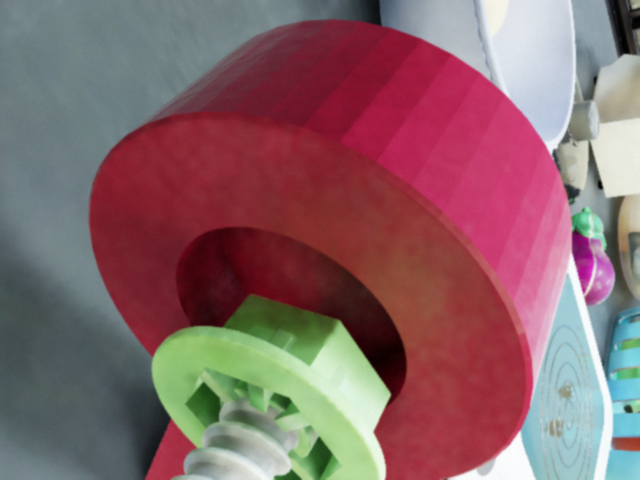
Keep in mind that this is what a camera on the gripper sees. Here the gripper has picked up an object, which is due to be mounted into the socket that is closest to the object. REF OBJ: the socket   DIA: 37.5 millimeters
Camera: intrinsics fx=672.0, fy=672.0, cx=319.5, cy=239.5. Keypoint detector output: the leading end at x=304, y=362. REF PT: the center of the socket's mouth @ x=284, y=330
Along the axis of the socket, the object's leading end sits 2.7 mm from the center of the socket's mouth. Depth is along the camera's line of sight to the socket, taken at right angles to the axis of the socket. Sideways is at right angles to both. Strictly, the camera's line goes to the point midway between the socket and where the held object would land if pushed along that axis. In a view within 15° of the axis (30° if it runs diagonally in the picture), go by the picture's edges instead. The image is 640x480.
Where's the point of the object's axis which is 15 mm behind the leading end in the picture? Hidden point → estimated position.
x=250, y=446

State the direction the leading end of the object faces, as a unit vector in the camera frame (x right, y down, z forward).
[0.45, -0.60, 0.66]

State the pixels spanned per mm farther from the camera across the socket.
3.9

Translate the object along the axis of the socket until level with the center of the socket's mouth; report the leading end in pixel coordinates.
x=312, y=349

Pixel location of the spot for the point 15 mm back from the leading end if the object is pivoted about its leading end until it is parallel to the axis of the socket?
x=253, y=447

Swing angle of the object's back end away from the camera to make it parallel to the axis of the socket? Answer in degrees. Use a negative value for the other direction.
-1

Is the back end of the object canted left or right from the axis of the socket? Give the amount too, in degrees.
Left, 1 degree

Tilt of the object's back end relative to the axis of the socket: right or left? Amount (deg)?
Left, 1 degree

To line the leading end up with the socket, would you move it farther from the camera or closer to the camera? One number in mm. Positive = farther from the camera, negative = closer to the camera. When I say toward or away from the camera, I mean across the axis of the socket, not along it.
-0.1
